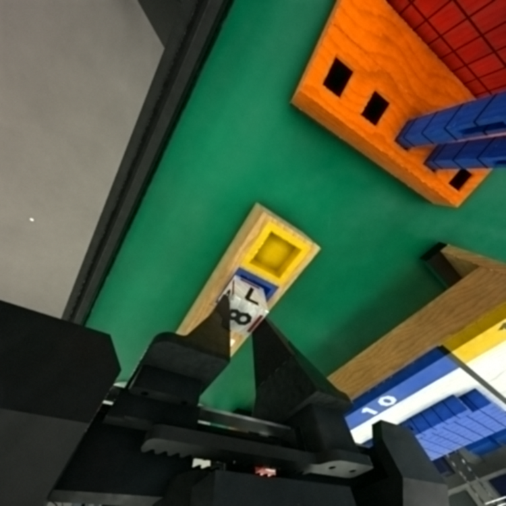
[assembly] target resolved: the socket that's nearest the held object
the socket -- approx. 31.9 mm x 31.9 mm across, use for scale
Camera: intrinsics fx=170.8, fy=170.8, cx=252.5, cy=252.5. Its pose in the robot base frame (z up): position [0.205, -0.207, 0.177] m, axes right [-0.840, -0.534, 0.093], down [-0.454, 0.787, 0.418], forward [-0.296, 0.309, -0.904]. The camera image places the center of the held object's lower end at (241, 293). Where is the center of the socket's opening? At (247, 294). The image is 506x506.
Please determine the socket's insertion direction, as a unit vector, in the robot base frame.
[0.00, 0.00, -1.00]
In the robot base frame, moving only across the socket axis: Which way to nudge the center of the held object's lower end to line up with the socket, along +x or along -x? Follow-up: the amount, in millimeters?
6.0 mm -x
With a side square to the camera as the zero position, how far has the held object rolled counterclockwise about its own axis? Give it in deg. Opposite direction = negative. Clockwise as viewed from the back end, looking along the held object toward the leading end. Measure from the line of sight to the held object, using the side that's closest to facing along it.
-33
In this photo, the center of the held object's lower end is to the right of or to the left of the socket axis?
left
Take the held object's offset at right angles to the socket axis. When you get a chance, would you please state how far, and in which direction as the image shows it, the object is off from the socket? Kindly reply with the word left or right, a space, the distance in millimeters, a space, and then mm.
left 5.6 mm
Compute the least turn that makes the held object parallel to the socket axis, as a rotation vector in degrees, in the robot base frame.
[0, -1, 0]
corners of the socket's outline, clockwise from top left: (241, 274), (270, 289), (252, 312), (223, 300)
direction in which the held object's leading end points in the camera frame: [-0.08, -0.40, 0.91]
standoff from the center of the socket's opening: 1.0 mm
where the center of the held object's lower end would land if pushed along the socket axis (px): (240, 293)
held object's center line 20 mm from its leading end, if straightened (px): (241, 309)
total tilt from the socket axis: 1°
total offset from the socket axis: 6.1 mm
